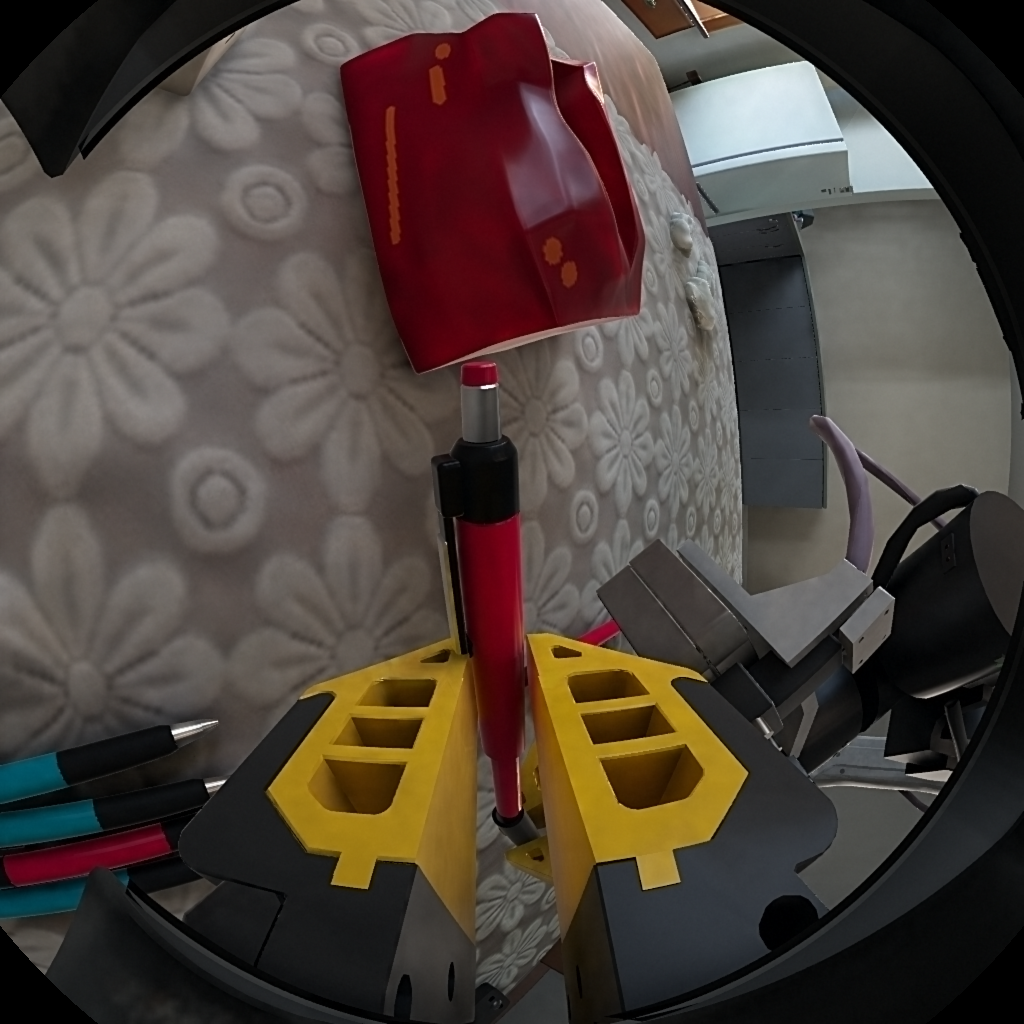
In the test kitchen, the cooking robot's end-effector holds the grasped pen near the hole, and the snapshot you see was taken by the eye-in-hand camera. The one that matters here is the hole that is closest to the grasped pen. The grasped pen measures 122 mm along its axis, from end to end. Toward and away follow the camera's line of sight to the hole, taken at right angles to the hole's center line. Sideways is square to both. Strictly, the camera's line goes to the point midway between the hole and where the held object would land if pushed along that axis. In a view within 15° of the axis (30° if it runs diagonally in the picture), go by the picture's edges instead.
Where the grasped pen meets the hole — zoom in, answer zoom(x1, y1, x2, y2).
zoom(460, 750, 570, 860)
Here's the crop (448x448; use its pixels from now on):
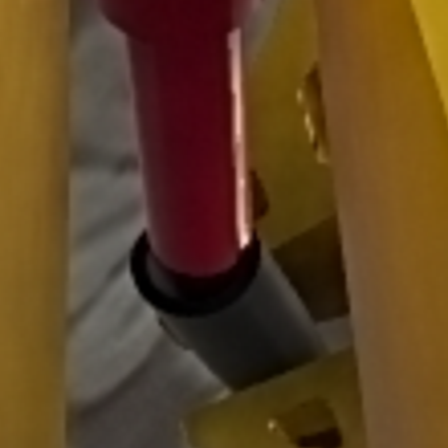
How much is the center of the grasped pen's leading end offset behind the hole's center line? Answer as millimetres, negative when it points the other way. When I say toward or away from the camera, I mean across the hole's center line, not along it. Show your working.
Leading end at [200, 232], hole at [195, 259]
Gap along the axis ≈ 10.5 mm
Pushed straight in, it lands at [232, 277]
Its miss has a component of 35.8 px toward the viewer
Scale that way ≈ 11.08 px/mm
Offset = 35.8 / 11.08 = 3.2 mm
Answer: -3.2
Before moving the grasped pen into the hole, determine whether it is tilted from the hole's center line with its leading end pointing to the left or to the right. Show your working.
Leading end at [200, 232]
30 mm back along its center line: [182, 22]
If it were straight, that would be at [82, 65]
The difference has a component of 106.1 px to the right
At about 15.95 px/mm, that's 106.1 / 15.95 = 6.7 mm
Its tail end leans asin(6.7 / 30) = 13° that way, so its leading end points to the left
Answer: Left
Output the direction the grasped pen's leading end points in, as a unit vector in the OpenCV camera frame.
[0.03, 0.90, 0.43]
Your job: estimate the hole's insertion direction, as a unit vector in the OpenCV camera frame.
[0.23, 0.83, 0.50]
